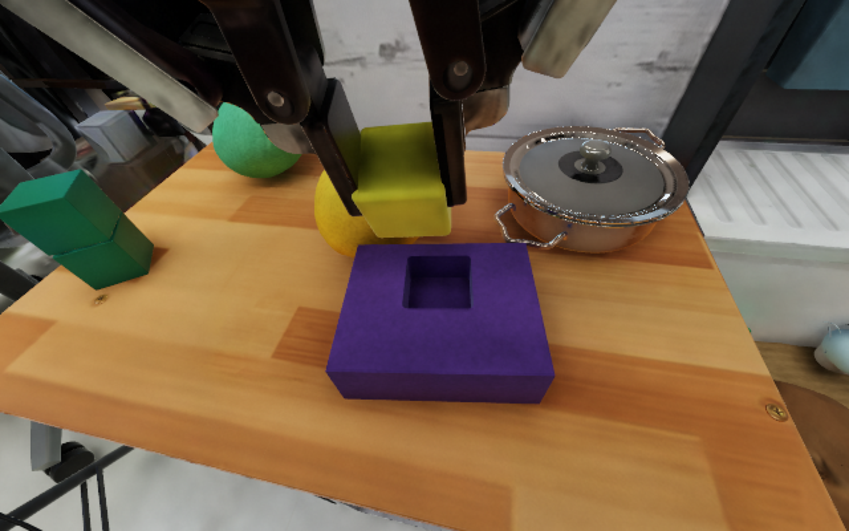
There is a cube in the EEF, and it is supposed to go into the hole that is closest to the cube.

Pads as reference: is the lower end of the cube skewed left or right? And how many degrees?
0.0°

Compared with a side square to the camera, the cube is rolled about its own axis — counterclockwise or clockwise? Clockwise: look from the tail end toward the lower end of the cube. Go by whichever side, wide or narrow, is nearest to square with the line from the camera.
clockwise

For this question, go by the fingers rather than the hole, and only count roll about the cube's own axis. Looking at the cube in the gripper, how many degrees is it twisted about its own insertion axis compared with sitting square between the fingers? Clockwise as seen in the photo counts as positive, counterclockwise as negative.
3.8°

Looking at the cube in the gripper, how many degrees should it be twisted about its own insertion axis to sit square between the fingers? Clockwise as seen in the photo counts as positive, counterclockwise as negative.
-3.8°

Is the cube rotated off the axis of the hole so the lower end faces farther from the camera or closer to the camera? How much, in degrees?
20.2° farther

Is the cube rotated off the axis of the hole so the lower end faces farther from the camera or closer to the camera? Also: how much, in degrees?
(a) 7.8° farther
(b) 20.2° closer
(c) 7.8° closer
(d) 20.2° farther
d

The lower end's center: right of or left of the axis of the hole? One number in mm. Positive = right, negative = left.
-7

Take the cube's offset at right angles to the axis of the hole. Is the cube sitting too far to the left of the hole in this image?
Yes

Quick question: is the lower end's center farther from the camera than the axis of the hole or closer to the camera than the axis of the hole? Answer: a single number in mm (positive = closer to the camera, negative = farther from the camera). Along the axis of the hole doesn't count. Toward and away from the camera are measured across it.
-12

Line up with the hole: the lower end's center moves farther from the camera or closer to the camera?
closer
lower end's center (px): (415, 205)
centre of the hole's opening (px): (438, 280)
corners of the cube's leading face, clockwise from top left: (383, 177), (451, 172), (451, 237), (377, 239)
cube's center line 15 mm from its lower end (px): (407, 183)
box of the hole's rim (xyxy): [401, 255, 473, 308]
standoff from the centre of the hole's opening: 34 mm
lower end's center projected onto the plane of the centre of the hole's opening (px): (421, 262)
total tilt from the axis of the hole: 21.2°
